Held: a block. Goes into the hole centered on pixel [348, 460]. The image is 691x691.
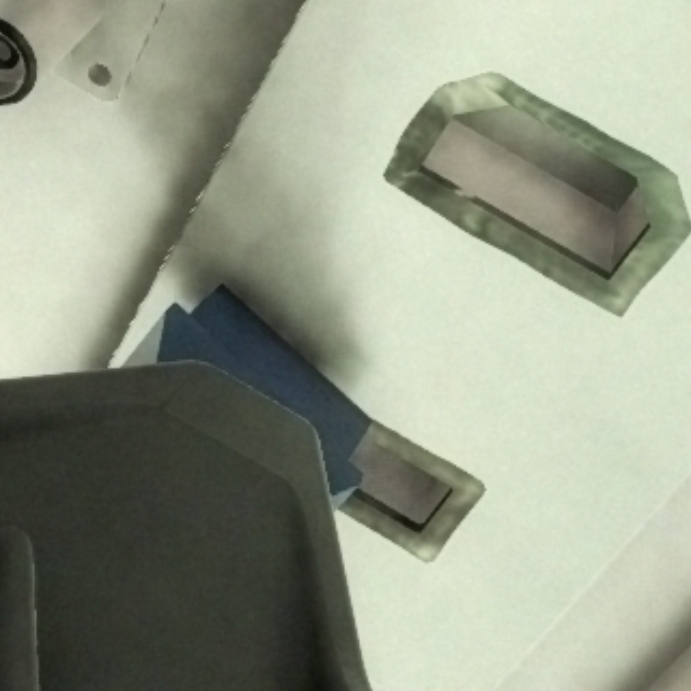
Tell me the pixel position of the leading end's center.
(276, 374)
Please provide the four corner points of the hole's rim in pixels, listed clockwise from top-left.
(276, 383), (456, 488), (419, 535), (245, 432)
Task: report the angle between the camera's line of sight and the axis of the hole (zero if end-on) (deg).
45 deg
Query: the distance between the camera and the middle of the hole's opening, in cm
13.7 cm
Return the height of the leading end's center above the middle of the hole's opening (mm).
3.2 mm
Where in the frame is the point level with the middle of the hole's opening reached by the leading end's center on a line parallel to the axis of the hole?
(286, 352)
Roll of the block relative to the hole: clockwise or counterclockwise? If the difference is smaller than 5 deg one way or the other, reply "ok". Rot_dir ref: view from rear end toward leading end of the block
Clockwise
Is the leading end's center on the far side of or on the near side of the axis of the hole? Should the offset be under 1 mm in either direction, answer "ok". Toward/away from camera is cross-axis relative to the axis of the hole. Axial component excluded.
Near side
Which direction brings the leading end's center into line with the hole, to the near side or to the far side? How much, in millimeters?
Far side, 9.2 mm
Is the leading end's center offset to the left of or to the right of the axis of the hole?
Left
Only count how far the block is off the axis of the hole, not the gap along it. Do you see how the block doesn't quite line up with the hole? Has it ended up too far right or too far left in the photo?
It's ended up too far left.
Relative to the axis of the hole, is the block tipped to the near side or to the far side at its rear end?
Near side
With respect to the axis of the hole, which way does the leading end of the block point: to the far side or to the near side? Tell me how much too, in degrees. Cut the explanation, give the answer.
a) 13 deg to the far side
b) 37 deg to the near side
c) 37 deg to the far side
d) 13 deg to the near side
a
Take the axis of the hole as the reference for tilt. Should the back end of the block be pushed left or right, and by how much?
Right, 7°
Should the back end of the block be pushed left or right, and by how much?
Right, 7°
